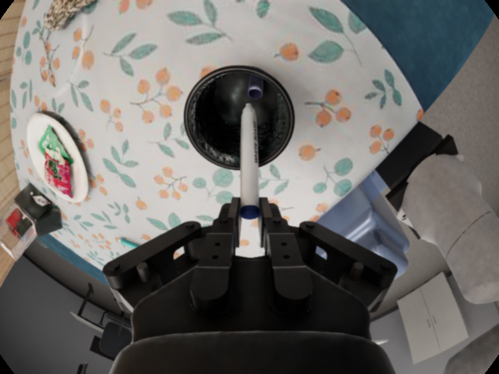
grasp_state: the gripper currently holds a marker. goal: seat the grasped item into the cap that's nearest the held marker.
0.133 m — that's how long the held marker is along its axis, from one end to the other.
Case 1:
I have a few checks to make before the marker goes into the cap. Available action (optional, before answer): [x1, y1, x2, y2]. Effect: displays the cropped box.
[200, 40, 300, 140]
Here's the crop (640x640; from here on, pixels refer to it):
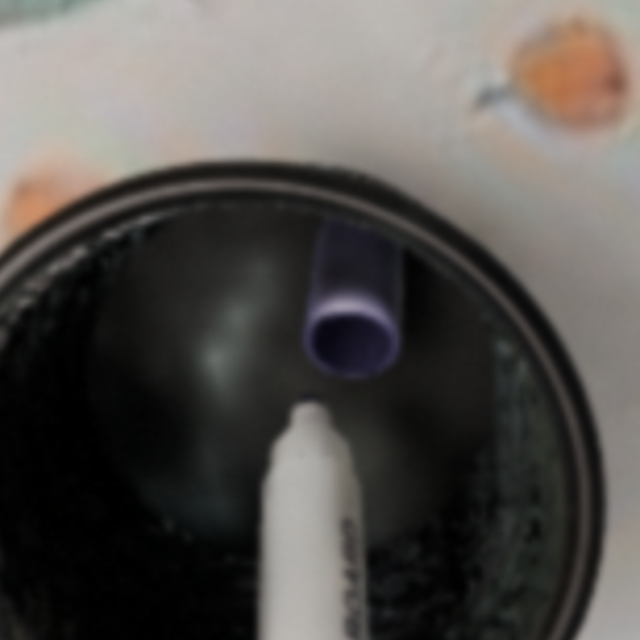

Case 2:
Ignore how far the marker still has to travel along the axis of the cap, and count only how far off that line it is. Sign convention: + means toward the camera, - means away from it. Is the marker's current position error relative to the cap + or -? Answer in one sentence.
The error is -.

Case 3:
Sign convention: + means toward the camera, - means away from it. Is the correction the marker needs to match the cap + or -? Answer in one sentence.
The correction is +.

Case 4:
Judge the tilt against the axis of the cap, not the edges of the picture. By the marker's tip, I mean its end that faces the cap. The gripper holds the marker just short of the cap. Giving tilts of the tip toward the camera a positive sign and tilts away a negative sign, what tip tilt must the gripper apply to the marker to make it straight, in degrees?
+9°

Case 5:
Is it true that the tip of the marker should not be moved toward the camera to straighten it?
No

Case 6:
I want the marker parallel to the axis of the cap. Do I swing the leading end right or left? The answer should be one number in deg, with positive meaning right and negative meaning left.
4

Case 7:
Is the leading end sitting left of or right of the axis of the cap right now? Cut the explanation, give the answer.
left
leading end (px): (310, 397)
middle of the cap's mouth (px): (351, 344)
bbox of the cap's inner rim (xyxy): [311, 314, 392, 372]
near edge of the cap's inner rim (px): (355, 314)
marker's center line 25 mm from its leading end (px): (311, 487)
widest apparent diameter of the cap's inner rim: 81 px
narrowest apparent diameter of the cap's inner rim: 58 px
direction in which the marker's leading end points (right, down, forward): [-0.01, -0.86, 0.52]
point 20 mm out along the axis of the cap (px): (344, 426)
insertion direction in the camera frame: [0.07, -0.92, 0.38]
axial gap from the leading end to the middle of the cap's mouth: 4 mm
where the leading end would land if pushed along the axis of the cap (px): (311, 382)
